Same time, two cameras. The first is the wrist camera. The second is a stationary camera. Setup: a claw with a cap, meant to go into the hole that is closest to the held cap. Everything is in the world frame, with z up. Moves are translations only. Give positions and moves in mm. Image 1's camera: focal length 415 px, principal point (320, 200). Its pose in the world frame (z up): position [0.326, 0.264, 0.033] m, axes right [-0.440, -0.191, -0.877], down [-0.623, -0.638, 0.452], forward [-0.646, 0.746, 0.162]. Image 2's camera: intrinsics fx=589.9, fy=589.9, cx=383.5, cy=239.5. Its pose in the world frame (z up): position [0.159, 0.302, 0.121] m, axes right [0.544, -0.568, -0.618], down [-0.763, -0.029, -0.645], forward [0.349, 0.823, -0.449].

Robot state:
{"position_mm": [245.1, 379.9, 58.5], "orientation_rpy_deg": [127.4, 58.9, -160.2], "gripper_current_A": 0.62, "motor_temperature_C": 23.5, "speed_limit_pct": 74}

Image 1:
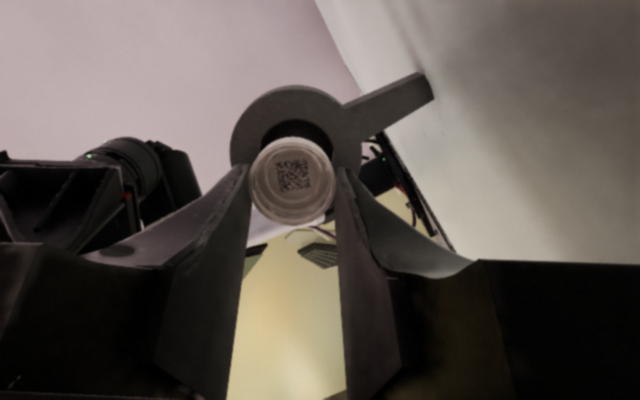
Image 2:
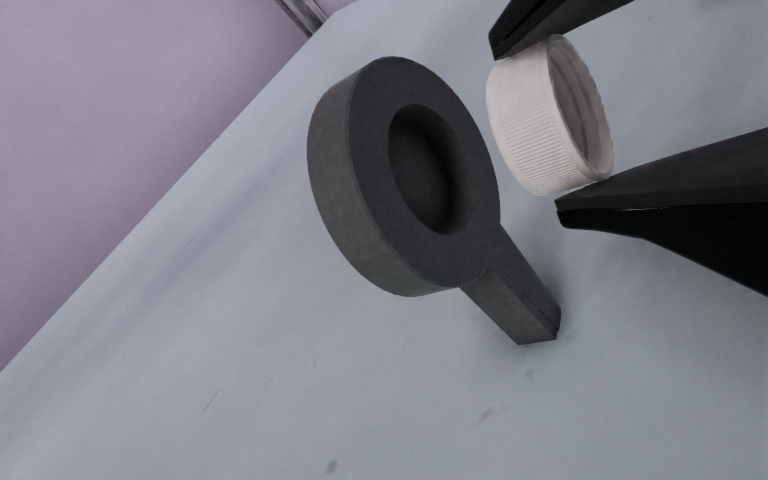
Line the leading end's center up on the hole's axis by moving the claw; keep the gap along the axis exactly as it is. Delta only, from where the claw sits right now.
[-0.1, 0.0, -0.4]
